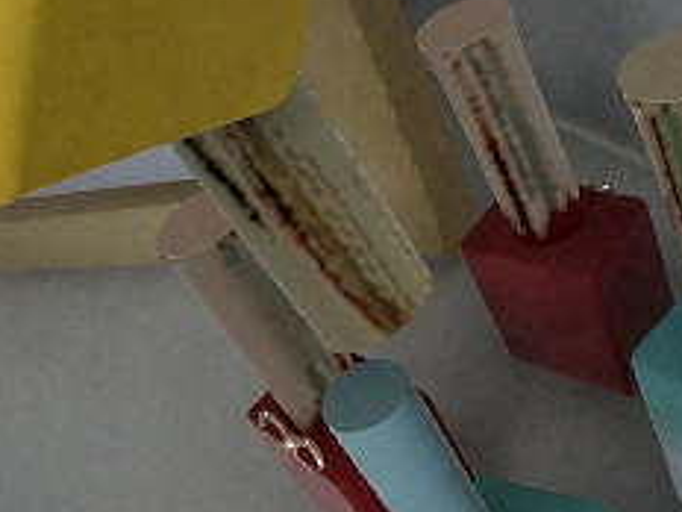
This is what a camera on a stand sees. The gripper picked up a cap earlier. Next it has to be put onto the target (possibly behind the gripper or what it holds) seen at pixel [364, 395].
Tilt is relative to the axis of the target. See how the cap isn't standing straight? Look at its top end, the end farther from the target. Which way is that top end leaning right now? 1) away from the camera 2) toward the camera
1
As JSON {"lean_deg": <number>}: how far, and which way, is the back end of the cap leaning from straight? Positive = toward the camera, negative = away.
{"lean_deg": -12}
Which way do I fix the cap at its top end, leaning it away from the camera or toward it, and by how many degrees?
Toward the camera, 12°
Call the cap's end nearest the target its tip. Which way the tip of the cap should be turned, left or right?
It should be turned to the left.
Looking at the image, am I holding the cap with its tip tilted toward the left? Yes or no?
No
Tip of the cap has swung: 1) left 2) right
2
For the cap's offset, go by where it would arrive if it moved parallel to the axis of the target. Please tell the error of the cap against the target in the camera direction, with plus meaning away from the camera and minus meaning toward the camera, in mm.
+3.9 mm
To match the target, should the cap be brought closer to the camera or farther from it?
Closer
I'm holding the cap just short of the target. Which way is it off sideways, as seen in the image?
Right.
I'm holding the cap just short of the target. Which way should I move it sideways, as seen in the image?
Left.
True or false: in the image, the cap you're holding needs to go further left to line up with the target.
True
